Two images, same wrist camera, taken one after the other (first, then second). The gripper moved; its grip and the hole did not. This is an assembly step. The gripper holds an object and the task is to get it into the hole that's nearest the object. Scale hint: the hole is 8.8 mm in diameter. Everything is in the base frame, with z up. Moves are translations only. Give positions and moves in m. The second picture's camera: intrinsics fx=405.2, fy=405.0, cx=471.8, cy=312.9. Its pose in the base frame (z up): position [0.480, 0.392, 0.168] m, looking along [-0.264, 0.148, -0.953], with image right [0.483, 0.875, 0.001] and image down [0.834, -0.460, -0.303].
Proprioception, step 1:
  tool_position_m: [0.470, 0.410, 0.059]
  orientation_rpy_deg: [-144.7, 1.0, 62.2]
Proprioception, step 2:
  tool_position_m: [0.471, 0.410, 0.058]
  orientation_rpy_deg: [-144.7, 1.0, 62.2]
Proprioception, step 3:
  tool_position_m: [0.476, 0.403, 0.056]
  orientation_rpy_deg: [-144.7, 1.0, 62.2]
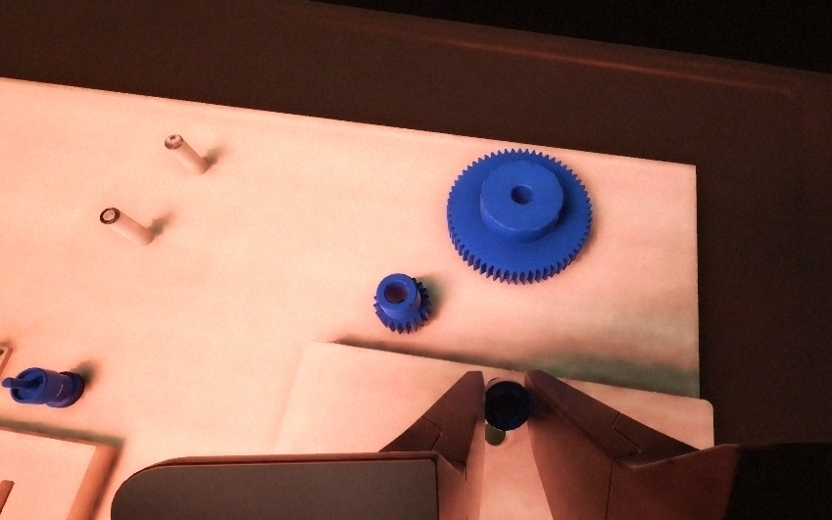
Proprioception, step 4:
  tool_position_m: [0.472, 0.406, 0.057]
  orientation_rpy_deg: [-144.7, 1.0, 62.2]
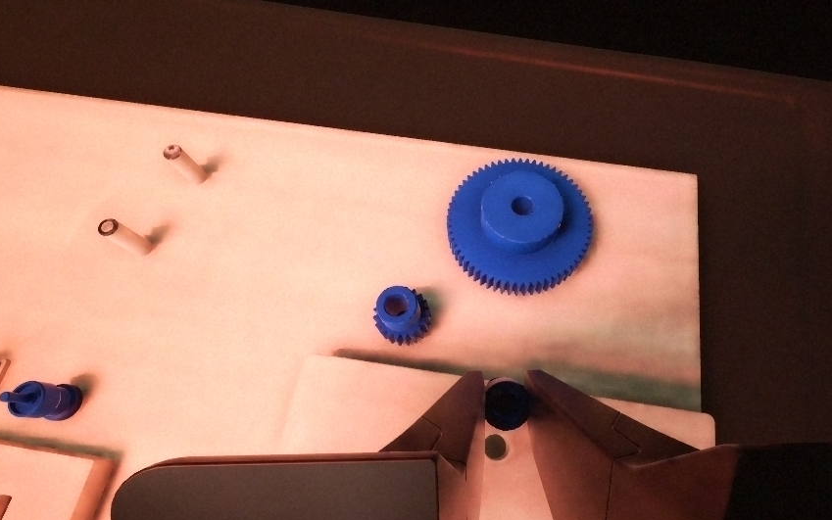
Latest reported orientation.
[-144.7, 1.0, 62.2]
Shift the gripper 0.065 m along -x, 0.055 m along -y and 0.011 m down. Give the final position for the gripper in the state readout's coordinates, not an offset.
[0.407, 0.351, 0.046]
